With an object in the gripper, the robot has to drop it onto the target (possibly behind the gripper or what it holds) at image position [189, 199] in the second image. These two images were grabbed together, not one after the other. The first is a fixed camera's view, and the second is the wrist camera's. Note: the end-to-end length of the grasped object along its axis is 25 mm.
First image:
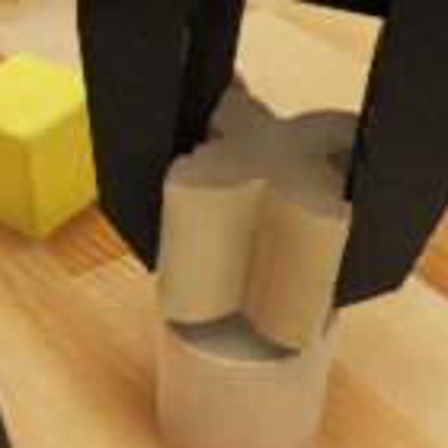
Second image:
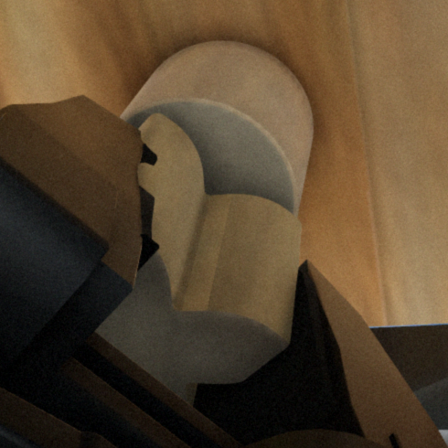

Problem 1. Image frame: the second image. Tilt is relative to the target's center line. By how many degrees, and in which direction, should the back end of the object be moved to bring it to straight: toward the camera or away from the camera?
3°, toward the camera
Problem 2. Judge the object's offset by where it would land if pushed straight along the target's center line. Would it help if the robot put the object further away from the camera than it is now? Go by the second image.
No
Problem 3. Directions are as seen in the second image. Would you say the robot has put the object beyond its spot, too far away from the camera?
Yes
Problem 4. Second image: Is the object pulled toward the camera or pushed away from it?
pushed
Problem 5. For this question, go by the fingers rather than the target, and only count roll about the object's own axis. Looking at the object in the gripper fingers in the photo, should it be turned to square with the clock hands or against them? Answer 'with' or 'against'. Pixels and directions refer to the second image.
with
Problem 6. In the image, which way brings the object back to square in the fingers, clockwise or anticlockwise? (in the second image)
clockwise
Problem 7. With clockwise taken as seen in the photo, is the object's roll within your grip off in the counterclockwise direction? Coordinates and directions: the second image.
Yes
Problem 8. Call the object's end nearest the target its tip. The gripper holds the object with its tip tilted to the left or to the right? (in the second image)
The tip is tilted to the left.
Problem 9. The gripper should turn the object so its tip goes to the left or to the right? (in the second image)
So the tip goes to the right.
